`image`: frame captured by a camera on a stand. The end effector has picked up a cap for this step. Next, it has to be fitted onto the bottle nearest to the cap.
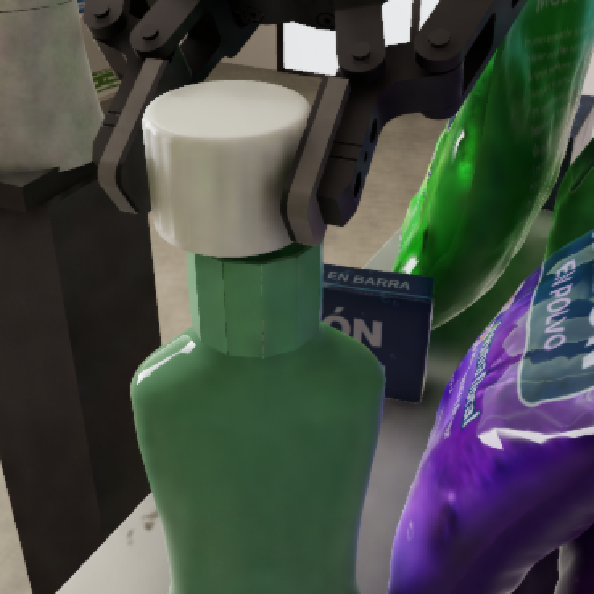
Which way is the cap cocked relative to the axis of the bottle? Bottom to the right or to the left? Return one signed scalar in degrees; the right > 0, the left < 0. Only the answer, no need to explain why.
0
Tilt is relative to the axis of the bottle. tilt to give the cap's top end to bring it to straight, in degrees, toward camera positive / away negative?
-4°
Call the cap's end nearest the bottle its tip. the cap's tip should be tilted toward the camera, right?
yes
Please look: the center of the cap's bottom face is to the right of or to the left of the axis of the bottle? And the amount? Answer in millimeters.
Left, 5.6 mm
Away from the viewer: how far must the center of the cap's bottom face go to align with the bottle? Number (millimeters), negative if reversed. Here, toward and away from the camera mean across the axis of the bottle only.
-2.2
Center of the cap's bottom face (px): x=233, y=215
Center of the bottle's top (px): x=254, y=229
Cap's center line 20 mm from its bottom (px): x=229, y=149
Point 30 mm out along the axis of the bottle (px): x=251, y=124
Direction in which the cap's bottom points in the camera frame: [0.03, 0.87, 0.49]
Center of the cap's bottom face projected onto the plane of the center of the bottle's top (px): x=233, y=226
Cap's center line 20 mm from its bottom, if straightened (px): x=230, y=146
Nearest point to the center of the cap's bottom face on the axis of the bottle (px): x=254, y=218
